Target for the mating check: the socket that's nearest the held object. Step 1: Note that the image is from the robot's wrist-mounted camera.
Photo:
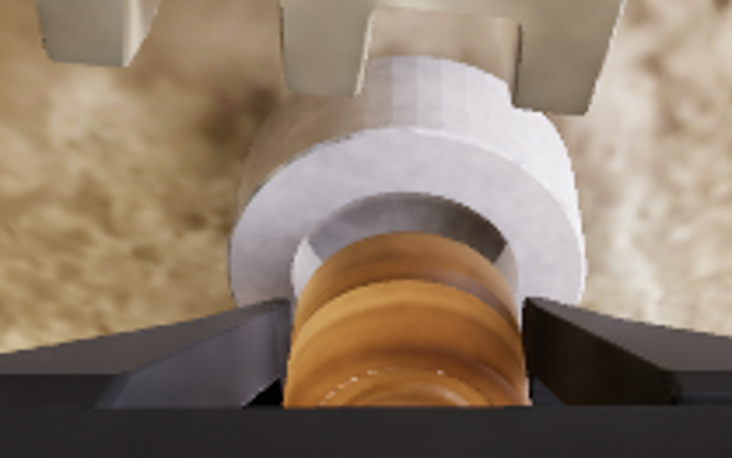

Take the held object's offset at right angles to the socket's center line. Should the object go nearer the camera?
Yes
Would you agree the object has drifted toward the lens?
No
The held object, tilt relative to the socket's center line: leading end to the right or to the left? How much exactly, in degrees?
1 deg left
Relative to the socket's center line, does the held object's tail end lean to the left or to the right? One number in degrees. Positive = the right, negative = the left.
1
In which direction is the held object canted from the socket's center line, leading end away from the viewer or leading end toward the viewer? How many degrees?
5 deg away
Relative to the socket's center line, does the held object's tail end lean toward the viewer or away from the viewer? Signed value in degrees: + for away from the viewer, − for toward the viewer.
-5
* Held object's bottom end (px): [406, 319]
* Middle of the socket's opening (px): [405, 283]
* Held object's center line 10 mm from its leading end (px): [406, 362]
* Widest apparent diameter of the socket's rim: 226 px
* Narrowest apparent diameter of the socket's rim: 170 px
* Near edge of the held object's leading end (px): [409, 227]
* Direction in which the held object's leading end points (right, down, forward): [0.00, -0.66, 0.76]
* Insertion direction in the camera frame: [0.02, -0.72, 0.70]
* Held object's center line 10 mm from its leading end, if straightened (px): [405, 366]
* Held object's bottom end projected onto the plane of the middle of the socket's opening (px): [407, 293]
